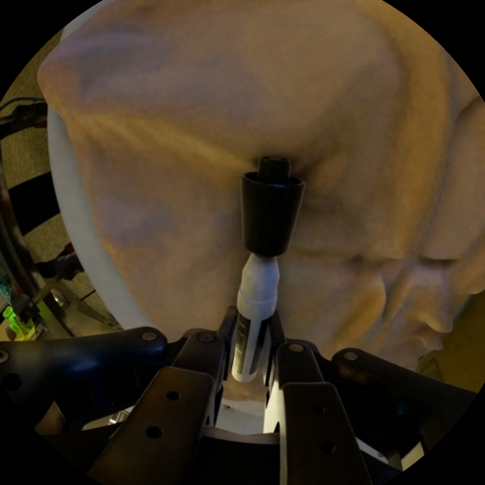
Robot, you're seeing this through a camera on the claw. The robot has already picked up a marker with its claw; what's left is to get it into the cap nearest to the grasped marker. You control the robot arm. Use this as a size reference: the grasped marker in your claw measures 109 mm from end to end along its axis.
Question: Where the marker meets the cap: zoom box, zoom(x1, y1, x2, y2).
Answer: zoom(190, 220, 320, 350)
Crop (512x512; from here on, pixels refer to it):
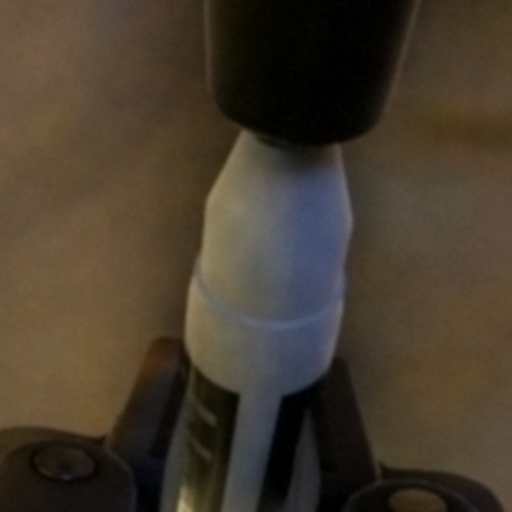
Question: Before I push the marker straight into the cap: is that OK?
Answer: Yes. It's lined up and straight, so guide it straight in.
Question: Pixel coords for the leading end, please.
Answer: [292, 127]
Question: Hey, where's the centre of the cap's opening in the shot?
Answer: [298, 95]
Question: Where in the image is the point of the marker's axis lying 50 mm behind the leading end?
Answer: [242, 441]
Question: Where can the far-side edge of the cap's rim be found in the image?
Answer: [303, 56]
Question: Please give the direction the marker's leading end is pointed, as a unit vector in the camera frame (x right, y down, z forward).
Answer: [0.06, -0.86, -0.50]
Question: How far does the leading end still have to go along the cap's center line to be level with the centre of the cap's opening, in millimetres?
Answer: 3.5 mm
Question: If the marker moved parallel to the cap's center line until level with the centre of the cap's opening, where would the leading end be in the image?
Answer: [296, 94]
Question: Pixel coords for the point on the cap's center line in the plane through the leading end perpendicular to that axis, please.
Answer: [293, 127]
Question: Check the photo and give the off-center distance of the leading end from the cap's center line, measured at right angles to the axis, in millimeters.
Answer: 0.2 mm
